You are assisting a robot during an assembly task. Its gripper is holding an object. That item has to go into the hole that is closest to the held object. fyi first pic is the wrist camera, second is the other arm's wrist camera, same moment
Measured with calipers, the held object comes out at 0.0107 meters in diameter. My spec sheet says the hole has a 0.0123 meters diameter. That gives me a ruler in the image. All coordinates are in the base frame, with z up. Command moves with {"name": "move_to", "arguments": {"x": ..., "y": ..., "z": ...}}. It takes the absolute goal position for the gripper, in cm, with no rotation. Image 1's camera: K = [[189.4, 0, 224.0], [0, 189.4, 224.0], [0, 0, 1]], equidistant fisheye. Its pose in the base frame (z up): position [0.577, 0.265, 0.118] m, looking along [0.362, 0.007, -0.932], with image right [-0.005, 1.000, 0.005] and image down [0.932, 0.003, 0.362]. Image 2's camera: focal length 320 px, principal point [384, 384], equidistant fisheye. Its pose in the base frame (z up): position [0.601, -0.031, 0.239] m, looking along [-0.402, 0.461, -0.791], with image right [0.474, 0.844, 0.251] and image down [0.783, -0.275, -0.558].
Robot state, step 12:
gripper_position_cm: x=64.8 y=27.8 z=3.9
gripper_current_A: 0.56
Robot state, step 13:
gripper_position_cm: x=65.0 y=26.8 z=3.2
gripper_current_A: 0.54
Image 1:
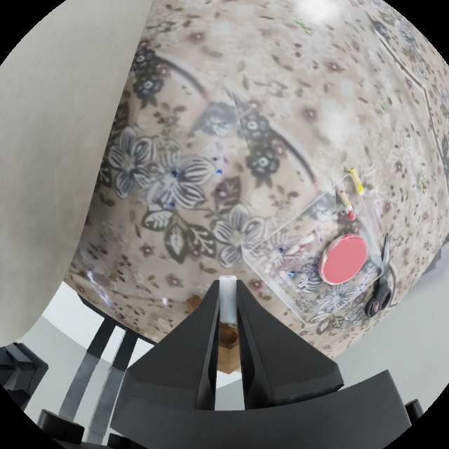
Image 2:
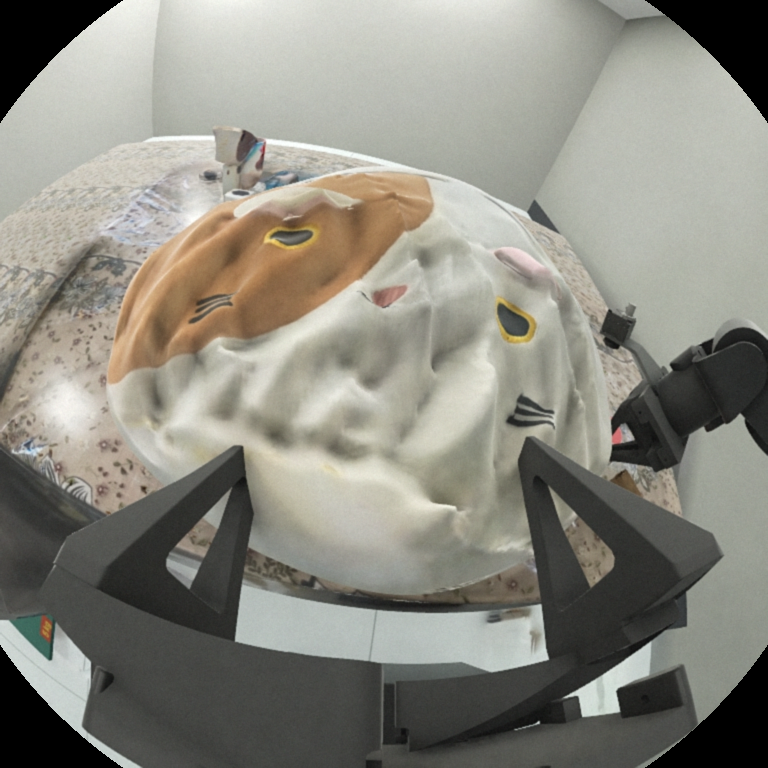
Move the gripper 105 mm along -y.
{"name": "move_to", "arguments": {"x": 65.0, "y": 16.3, "z": 3.2}}
